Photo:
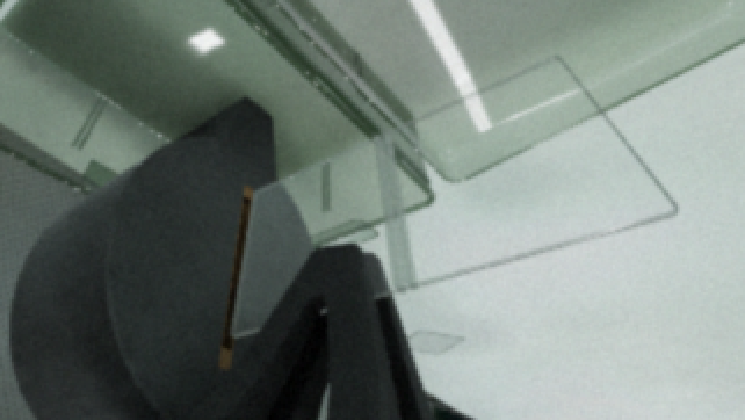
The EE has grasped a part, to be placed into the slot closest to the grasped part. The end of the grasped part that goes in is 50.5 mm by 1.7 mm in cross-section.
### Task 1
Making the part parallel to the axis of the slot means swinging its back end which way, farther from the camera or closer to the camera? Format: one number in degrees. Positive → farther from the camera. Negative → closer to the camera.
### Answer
-3.7
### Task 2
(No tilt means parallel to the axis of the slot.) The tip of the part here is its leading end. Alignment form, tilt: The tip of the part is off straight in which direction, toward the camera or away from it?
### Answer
The tip is off straight by 3.7° toward the camera.
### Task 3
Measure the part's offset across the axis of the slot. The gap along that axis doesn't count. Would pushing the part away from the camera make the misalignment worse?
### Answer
No
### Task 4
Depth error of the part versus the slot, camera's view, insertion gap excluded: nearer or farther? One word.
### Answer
nearer
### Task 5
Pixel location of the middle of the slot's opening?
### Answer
(238, 263)
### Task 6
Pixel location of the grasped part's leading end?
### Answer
(244, 254)
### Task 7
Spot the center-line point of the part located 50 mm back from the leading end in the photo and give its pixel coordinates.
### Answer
(379, 203)
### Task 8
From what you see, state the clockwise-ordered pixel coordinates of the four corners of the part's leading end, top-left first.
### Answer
(253, 191), (256, 193), (233, 338), (229, 336)
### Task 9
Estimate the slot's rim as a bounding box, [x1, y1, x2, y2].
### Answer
[222, 196, 251, 349]
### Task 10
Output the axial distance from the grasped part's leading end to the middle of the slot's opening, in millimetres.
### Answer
9 mm
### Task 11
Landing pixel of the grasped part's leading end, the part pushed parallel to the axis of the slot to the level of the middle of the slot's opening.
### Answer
(225, 262)
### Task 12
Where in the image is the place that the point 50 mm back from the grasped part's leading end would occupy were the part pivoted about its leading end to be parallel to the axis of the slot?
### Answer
(374, 203)
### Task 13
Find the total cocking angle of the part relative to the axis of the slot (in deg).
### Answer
3.8 degrees
